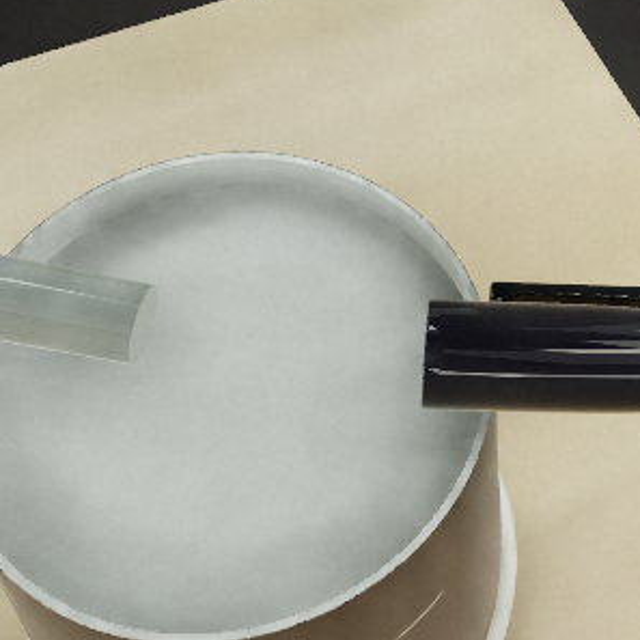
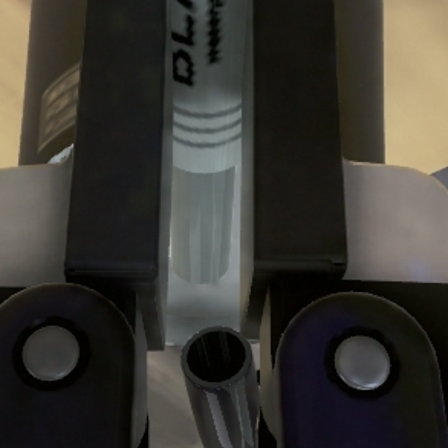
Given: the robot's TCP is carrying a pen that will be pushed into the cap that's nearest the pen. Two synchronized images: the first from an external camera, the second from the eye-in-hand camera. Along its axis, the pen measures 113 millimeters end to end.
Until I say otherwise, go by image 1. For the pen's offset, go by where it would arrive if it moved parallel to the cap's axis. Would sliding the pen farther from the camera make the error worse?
No
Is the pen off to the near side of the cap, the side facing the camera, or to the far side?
near
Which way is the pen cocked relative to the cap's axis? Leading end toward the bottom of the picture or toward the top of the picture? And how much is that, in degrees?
Down, 9°
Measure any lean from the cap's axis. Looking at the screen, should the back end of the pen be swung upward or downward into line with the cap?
downward
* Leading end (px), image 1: x=143, y=324
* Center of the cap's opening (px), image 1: x=424, y=354
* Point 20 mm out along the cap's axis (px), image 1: x=245, y=348
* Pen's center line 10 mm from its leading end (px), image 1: x=48, y=306
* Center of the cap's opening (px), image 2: x=216, y=355
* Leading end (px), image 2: x=200, y=258
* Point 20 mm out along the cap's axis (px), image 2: x=201, y=286
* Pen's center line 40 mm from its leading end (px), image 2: x=204, y=59
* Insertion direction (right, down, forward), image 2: [0.13, 0.71, 0.69]
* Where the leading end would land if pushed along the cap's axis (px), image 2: x=223, y=369
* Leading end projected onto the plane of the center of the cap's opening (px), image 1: x=425, y=333
